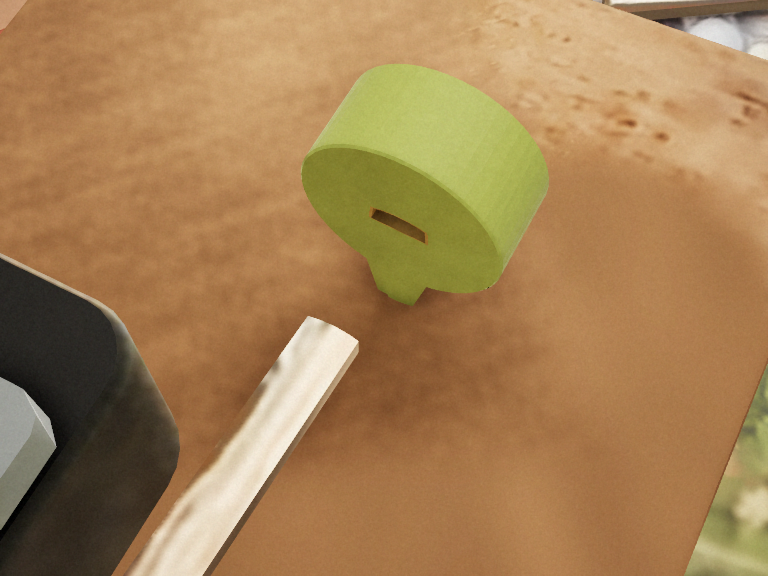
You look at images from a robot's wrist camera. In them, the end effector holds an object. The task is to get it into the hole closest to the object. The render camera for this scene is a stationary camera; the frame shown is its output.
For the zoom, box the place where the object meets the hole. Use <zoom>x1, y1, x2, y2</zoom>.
<zoom>100, 140, 500, 540</zoom>
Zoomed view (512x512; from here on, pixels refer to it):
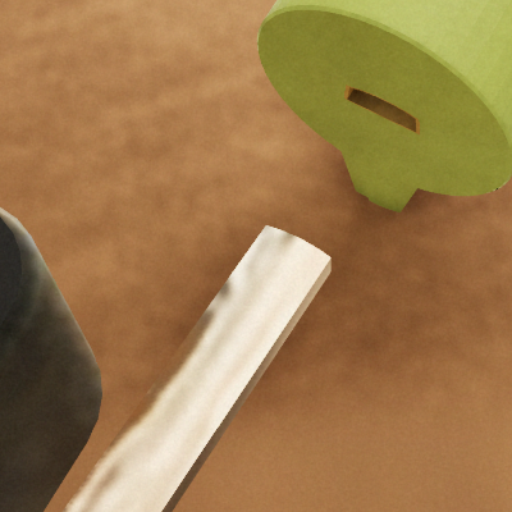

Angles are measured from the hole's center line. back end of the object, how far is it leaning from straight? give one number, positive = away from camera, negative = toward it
-11°

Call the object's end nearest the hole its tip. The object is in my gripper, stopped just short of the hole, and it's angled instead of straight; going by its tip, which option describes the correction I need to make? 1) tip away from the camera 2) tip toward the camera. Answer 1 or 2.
2

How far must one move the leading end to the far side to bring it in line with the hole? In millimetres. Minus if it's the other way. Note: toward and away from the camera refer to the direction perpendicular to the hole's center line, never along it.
+0.1
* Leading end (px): (297, 246)
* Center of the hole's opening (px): (382, 107)
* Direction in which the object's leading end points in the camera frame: [0.46, -0.69, 0.56]
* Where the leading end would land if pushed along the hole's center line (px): (382, 108)
